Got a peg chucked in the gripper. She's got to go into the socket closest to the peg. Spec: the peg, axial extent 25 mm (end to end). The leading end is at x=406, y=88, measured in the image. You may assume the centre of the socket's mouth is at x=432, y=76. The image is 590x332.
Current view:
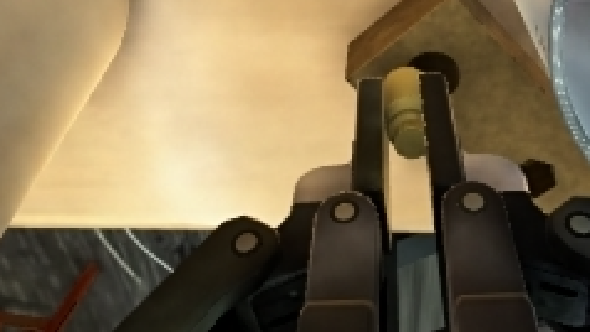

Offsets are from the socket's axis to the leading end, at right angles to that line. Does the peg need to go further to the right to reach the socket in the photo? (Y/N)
Y
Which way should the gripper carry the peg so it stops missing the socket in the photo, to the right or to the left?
It should carry it to the right.
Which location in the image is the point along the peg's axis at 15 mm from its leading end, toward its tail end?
x=408, y=118
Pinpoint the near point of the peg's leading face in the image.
x=403, y=65
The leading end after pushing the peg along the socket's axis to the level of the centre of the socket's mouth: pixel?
x=405, y=73
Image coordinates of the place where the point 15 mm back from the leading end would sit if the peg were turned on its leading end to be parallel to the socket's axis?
x=409, y=120
